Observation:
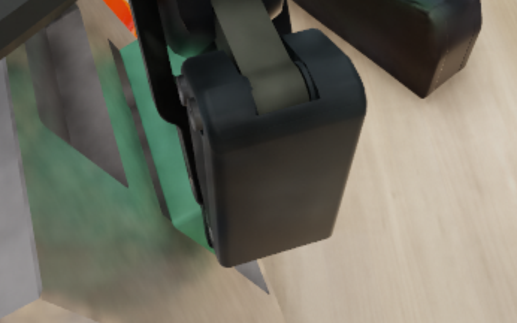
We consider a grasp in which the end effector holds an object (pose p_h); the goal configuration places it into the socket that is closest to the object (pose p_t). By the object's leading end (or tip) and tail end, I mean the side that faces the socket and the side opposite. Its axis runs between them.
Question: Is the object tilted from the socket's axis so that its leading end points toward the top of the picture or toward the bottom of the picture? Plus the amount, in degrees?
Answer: 0.7° down
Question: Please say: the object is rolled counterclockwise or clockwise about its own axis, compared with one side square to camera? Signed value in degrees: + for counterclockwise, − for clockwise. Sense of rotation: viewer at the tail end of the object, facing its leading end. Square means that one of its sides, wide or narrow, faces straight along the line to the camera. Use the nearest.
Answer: -35.2
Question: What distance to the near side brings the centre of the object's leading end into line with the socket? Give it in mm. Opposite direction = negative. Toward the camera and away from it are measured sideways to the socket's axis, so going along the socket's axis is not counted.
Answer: -2
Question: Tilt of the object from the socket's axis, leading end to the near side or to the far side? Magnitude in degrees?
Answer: 1.4° to the far side
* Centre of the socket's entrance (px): x=159, y=142
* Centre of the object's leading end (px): x=169, y=152
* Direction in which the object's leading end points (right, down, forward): [-0.86, 0.48, 0.18]
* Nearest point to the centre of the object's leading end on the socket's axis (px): x=163, y=139
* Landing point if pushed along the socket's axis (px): x=164, y=155
